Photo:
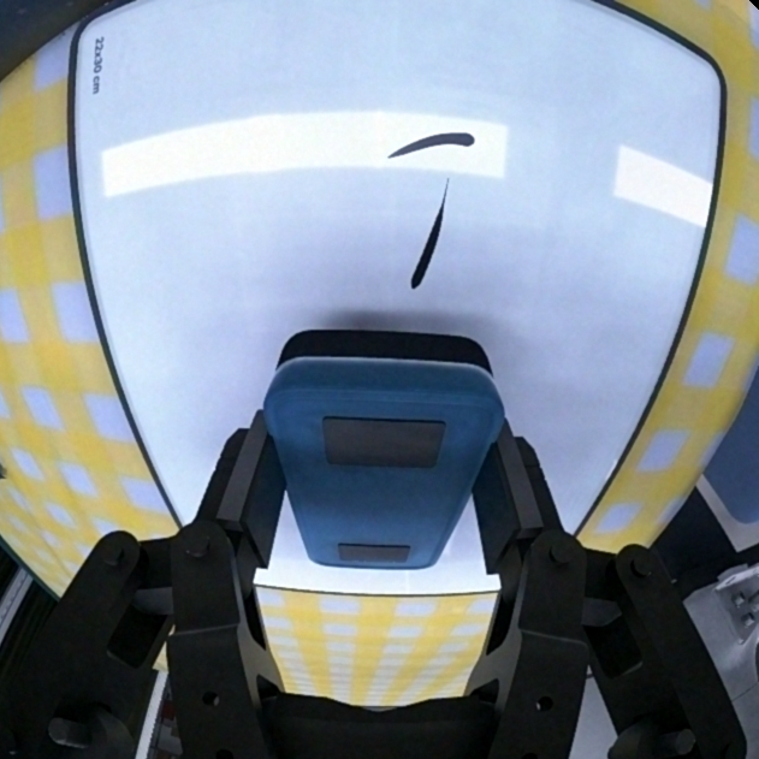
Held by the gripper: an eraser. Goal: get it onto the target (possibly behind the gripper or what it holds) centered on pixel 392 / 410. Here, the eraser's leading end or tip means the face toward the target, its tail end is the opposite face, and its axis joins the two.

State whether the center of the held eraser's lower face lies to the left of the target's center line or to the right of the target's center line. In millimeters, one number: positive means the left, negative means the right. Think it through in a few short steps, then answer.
Leading end at (378, 460), target at (392, 410)
Gap along the axis ≈ 11.3 mm
Pushed straight on, it lands at (378, 439)
Its miss has a component of 14.1 px to the left
Scale that way ≈ 2.72 px/mm
Offset = 14.1 / 2.72 = 5.2 mm
Answer: 5.2
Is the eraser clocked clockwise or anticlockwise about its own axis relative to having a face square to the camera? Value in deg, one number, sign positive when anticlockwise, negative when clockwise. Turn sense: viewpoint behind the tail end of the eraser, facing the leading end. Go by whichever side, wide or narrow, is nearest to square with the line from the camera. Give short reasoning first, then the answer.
Across its leading end, its midline runs from (302, 456) to (454, 462)
Square to the camera, that would run from (302, 457) to (454, 461)
So it's rolled about 1° clockwise
Answer: -1
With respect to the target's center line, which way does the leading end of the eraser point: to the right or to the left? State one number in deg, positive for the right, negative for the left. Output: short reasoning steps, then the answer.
Leading end at (378, 460)
20 mm back along its center line: (377, 510)
If it were straight, that would be at (377, 503)
The difference has a component of 1.1 px to the left
At about 3.12 px/mm, that's 1.1 / 3.12 = 0.4 mm
Its tail end leans asin(0.4 / 20) = 1° that way, so its leading end points to the right
Answer: 1
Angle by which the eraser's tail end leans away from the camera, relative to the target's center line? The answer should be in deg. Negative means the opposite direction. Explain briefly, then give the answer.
Leading end at (378, 460)
20 mm back along its center line: (377, 510)
If it were straight, that would be at (377, 503)
The difference has a component of 7.1 px further from the camera
At about 1.91 px/mm, that's 7.1 / 1.91 = 3.7 mm
Its tail end leans asin(3.7 / 20) = 11° that way, so its leading end points nearer to the camera
Answer: 11
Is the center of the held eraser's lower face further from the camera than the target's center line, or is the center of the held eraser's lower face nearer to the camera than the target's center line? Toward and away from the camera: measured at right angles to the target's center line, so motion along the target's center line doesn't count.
further
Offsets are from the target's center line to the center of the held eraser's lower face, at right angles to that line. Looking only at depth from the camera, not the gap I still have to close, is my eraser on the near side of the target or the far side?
It's on the far side.
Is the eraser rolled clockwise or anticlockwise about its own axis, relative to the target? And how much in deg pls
0 degrees
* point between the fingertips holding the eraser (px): (380, 446)
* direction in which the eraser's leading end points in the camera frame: [0.03, -0.68, 0.73]
